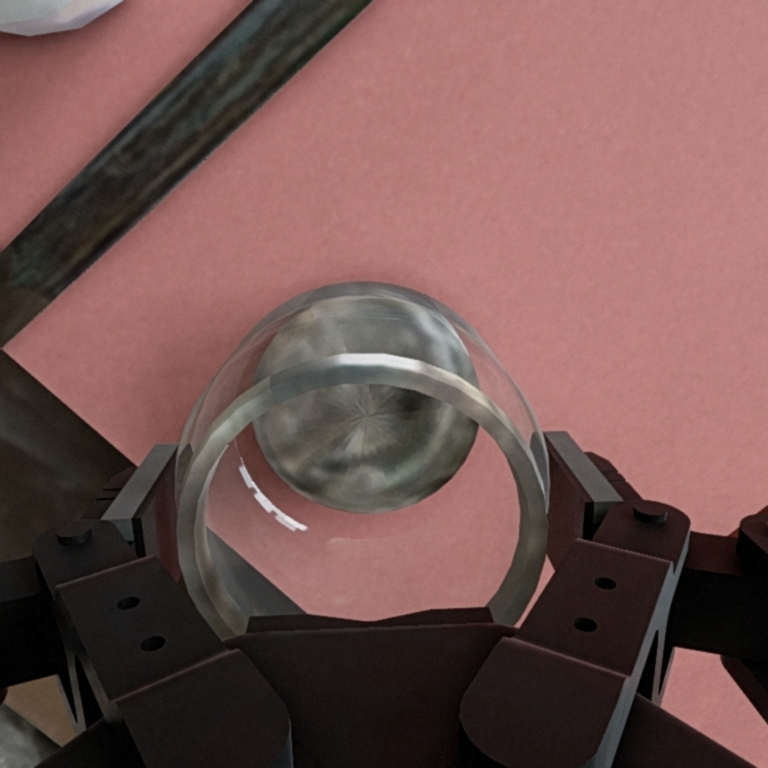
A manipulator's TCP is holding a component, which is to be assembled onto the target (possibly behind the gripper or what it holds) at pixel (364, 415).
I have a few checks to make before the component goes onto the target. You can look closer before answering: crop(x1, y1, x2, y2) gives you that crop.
crop(240, 220, 670, 650)
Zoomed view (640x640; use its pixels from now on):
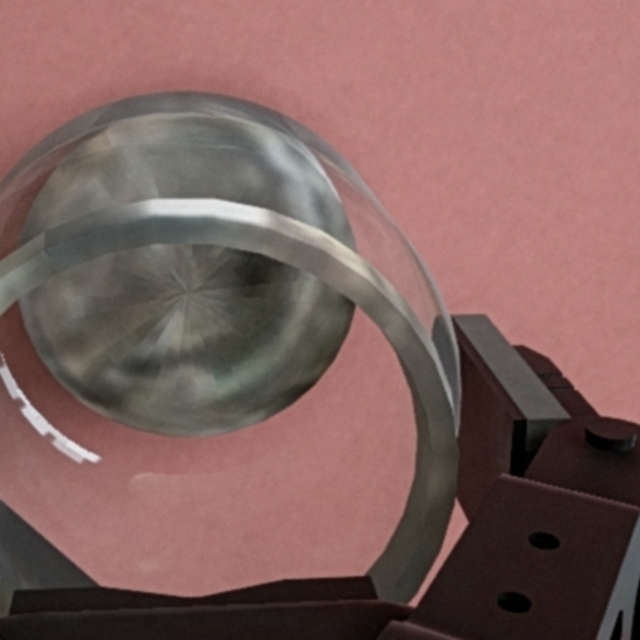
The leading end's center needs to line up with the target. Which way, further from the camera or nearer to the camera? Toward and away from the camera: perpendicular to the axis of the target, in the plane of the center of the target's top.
Further
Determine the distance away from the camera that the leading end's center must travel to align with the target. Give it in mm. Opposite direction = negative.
5
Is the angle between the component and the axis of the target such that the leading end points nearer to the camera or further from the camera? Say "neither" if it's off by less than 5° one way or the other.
neither
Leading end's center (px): [184, 303]
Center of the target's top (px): [185, 290]
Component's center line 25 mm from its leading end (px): [184, 357]
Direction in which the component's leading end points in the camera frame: [-0.03, -0.28, 0.96]
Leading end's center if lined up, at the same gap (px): [183, 329]
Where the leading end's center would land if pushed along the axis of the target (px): [187, 266]
